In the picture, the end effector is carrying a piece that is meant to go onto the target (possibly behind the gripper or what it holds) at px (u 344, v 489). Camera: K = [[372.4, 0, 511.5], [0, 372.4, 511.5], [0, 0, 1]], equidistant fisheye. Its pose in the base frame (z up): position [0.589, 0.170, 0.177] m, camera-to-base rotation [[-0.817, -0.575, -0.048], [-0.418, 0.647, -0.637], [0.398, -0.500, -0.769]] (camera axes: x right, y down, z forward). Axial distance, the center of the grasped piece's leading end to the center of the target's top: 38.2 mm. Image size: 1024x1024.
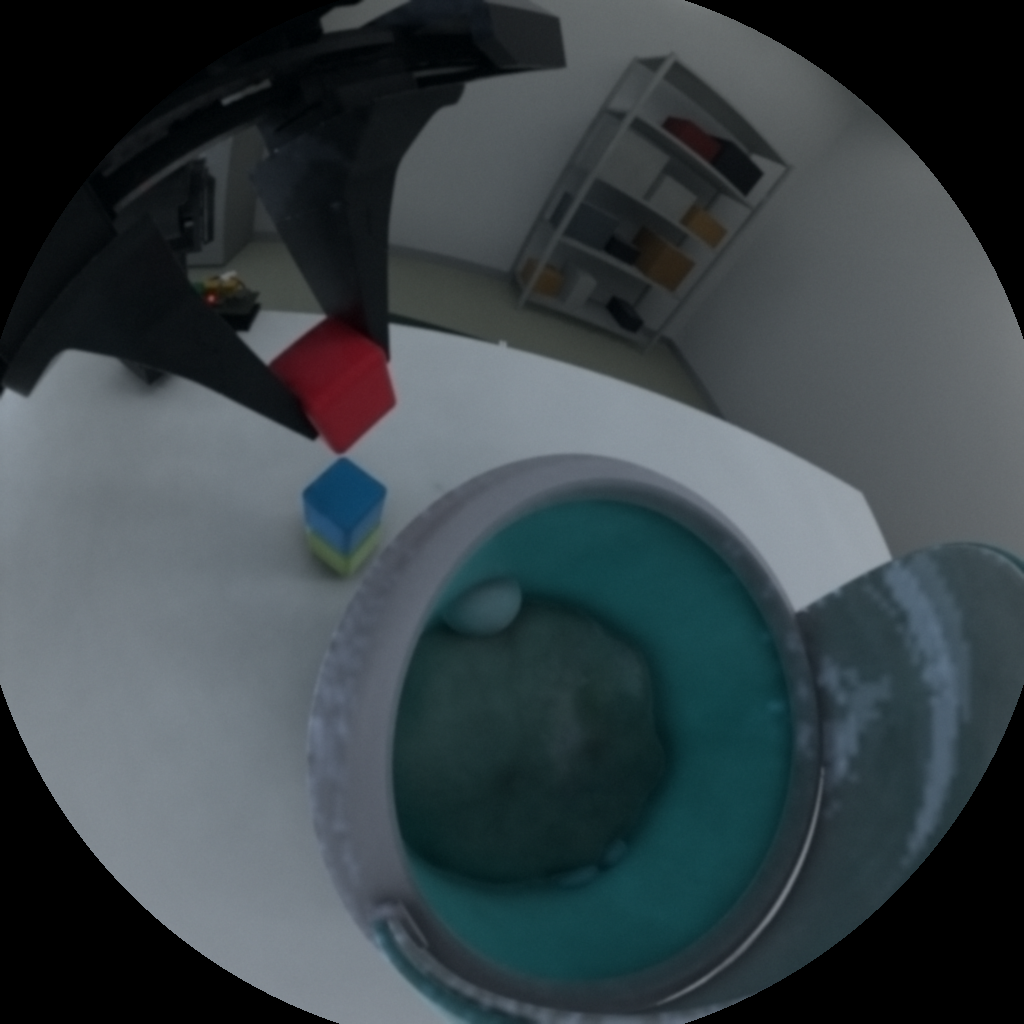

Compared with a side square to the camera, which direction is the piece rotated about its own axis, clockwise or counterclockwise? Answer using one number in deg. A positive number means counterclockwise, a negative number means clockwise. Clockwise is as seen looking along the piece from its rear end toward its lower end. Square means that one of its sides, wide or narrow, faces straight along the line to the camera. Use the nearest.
+17
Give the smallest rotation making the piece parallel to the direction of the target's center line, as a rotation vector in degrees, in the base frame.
[21, -8, 0]
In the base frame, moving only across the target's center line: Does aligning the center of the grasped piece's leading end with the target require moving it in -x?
yes
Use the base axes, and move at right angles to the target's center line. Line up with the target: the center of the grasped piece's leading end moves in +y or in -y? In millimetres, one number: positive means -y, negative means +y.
-2
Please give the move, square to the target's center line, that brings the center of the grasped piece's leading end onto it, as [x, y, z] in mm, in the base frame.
[-4.4, 2.2, 0.0]
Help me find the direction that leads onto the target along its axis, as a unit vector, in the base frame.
[0.00, 0.00, -1.00]
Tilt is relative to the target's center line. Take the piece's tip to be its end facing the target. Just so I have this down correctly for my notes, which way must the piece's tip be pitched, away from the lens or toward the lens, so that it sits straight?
Toward
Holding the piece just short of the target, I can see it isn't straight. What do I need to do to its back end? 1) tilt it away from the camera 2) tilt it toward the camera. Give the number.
1
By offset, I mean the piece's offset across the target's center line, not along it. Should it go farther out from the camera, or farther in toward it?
Farther in toward the camera, 4 mm.
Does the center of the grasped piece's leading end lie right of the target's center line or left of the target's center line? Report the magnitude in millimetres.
2 mm left
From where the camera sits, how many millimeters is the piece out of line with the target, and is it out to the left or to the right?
2 mm, to the left
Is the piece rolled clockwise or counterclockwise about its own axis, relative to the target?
clockwise
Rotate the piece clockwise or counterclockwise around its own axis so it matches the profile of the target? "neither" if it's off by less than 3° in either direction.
counterclockwise
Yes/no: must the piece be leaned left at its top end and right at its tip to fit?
no
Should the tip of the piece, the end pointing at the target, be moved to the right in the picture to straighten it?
No
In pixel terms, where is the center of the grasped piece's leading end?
(345, 409)
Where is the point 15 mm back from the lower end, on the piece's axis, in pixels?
(331, 380)
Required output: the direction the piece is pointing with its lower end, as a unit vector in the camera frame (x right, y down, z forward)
[-0.11, 0.30, 0.95]
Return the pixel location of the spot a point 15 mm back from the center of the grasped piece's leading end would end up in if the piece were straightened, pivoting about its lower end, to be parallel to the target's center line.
(350, 372)
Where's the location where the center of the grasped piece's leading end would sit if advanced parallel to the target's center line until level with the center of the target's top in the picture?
(340, 479)
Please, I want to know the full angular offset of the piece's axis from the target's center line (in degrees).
23
